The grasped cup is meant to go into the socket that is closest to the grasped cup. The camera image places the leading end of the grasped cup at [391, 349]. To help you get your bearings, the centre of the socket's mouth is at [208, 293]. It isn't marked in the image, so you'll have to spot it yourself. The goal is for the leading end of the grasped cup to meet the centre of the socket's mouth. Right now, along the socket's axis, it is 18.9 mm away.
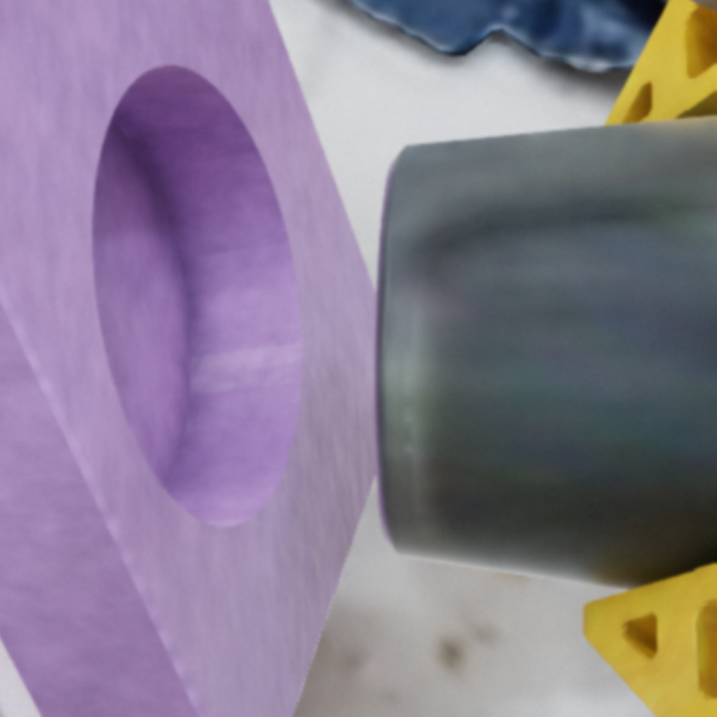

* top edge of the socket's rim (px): [177, 65]
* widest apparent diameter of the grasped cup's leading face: 407 px
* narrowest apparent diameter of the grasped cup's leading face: 34 px
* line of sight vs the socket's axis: 65°
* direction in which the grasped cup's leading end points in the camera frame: [-0.98, -0.01, 0.19]
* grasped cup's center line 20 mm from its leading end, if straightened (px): [545, 330]
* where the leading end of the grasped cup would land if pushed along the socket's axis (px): [255, 366]
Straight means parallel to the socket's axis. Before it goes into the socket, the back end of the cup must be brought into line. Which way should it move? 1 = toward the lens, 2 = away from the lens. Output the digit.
1
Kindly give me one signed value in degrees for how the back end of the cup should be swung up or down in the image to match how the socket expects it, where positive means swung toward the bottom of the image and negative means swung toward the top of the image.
-9°
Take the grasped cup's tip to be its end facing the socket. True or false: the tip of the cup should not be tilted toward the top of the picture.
True
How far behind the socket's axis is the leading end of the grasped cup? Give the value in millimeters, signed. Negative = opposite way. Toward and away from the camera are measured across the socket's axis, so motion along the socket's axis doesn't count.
11
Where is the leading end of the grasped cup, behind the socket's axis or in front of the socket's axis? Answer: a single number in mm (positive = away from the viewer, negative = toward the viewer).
11
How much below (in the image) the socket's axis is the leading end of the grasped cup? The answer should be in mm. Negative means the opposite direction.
10
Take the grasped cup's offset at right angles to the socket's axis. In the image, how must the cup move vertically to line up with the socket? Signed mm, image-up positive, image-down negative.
+10 mm
